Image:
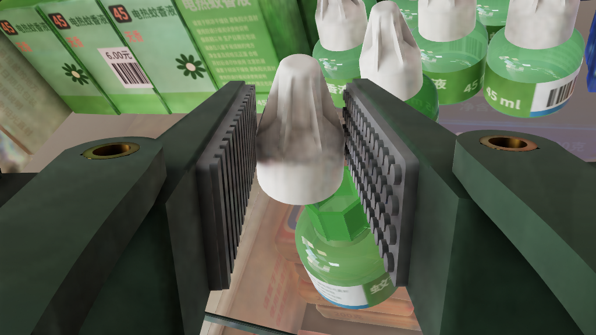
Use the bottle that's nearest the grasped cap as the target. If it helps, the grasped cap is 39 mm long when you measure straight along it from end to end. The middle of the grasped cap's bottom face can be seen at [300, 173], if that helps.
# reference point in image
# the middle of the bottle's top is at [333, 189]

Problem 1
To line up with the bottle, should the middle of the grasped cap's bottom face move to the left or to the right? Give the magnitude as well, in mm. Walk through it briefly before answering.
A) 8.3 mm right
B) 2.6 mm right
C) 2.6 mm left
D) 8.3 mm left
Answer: Leading end at [300, 173], bottle at [333, 189]
Gap along the axis ≈ 11.0 mm
Pushed straight on, it lands at [308, 193]
Its miss has a component of 24.8 px to the left
Scale that way ≈ 3.0 px/mm
Offset = 24.8 / 3.0 = 8.3 mm
Final answer: A

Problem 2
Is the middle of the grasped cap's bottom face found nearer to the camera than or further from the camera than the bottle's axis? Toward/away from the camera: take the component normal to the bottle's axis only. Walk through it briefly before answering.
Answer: Leading end at [300, 173], bottle at [333, 189]
Gap along the axis ≈ 11.0 mm
Pushed straight on, it lands at [308, 193]
Its miss has a component of 4.6 px further from the camera
Scale that way ≈ 2.34 px/mm
Offset = 4.6 / 2.34 = 2.0 mm
Final answer: further

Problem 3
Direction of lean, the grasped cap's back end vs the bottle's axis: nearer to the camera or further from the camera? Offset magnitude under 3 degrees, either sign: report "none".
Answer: none
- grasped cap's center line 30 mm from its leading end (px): [299, 92]
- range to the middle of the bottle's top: 13.6 cm
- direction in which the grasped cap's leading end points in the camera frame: [0.01, 0.72, 0.70]
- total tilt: 15 degrees
